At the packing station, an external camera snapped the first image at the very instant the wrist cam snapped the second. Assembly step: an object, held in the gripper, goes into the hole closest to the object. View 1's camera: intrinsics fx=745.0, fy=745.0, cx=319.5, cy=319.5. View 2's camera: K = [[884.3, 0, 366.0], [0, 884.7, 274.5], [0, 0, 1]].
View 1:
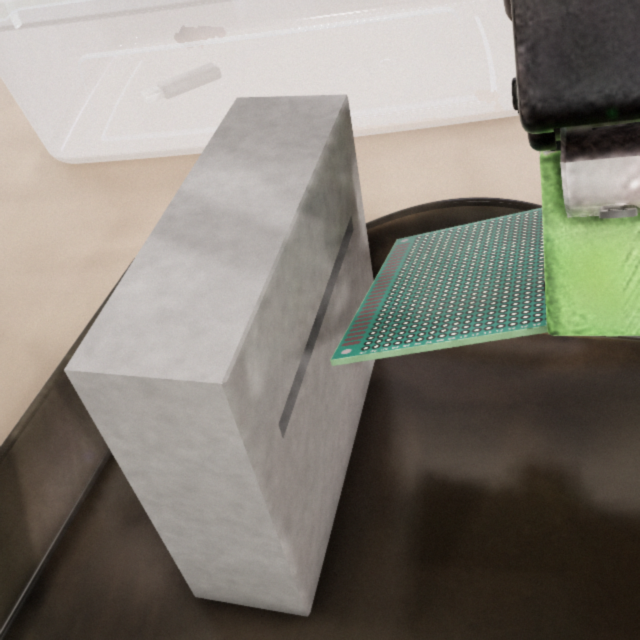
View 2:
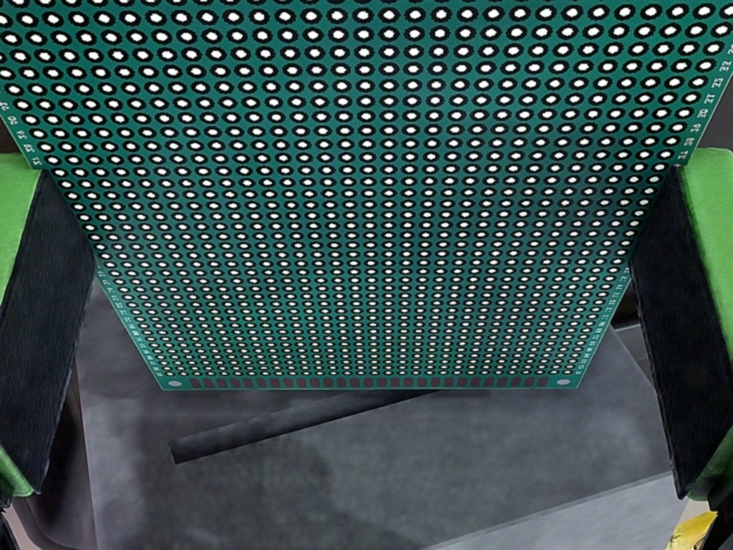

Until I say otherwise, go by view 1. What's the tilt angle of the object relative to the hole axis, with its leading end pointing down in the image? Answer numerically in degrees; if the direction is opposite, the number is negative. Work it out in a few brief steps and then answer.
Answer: Leading end at (369, 292)
30 mm back along its center line: (478, 271)
If it were straight, that would be at (481, 297)
The difference has a component of 25.8 px up in the image
At about 3.85 px/mm, that's 25.8 / 3.85 = 6.7 mm
Its back end leans asin(6.7 / 30) = 13° that way, so its leading end points down in the image
=> 13
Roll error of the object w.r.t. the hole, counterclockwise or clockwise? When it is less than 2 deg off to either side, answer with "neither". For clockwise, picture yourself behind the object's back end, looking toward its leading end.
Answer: Clockwise
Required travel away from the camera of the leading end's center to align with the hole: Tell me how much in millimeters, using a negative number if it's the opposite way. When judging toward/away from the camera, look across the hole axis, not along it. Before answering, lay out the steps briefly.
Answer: View 1: leading end at (369, 292), hole at (321, 312)
View 2: leading end at (368, 385), hole at (369, 398)
Let g be the gap along the axis, d the offset away from view 1's camera, and s the offset downward in view 1
s ≈ -6.4 mm
In view 1 it looks 12.8 mm out along the axis: 0.96 g + 0.28 d = 12.8
In view 2 it looks 0.0 mm across the axis (right is positive): -0.89 d + 0.46 s = 0.0
Solving: g = 14.3 mm, d = -3.3 mm
=> 3.3
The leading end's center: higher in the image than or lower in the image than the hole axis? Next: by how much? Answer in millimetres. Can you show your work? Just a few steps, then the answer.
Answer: Leading end at (369, 292), hole at (321, 312)
Gap along the axis ≈ 14.3 mm
Pushed straight in, it lands at (319, 289)
Its miss has a component of 22.9 px up in the image
Scale that way ≈ 3.56 px/mm
Offset = 22.9 / 3.56 = 6.4 mm
=> Higher, 6.4 mm
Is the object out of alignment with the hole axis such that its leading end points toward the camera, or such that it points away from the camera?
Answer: Away
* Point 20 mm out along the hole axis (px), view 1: (391, 316)
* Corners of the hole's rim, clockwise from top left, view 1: (351, 214), (353, 229), (282, 439), (278, 424)
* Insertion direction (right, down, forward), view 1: [-0.96, -0.06, 0.28]
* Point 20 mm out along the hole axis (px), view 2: (366, 337)
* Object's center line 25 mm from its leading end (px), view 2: (365, 329)
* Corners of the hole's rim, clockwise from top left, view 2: (167, 441), (545, 338), (557, 357), (172, 465)
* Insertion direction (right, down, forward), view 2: [0.02, 0.69, 0.72]
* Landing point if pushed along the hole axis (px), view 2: (370, 427)
